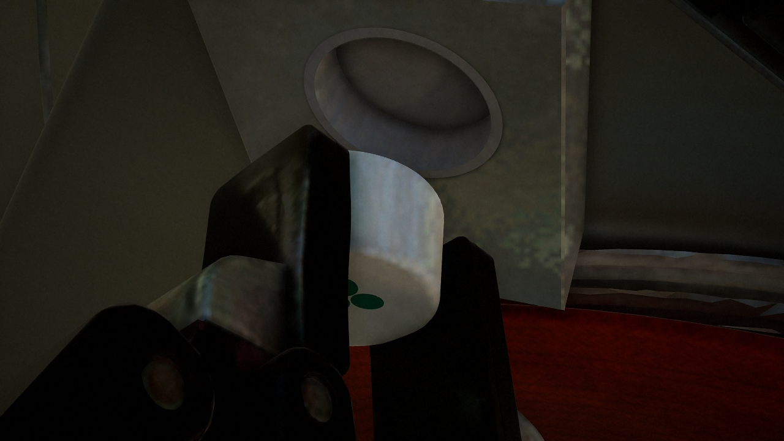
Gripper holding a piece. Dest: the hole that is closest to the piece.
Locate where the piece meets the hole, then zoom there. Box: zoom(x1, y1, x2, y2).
zoom(210, 0, 580, 370)
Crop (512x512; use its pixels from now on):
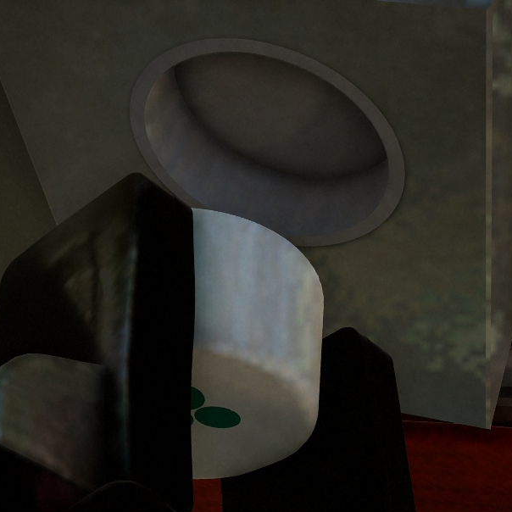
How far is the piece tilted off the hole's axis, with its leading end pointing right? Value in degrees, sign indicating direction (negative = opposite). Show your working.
Leading end at [192, 286]
10 mm back along its center line: [184, 360]
If it were straight, that would be at [162, 356]
The difference has a component of 21.7 px right
At about 9.13 px/mm, that's 21.7 / 9.13 = 2.4 mm
Its rear end leans asin(2.4 / 10) = 14° that way, so its leading end points left
Answer: -14
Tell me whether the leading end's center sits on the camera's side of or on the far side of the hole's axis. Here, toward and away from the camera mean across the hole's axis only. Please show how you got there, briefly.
Leading end at [192, 286], hole at [264, 150]
Gap along the axis ≈ 20.4 mm
Pushed straight in, it lands at [247, 159]
Its miss has a component of 15.3 px away from the camera
Scale that way ≈ 5.32 px/mm
Offset = 15.3 / 5.32 = 2.9 mm
Answer: Far side
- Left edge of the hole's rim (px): [146, 99]
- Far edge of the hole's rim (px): [233, 221]
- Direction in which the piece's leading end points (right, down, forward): [0.06, -0.81, 0.58]
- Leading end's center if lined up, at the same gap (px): [209, 278]
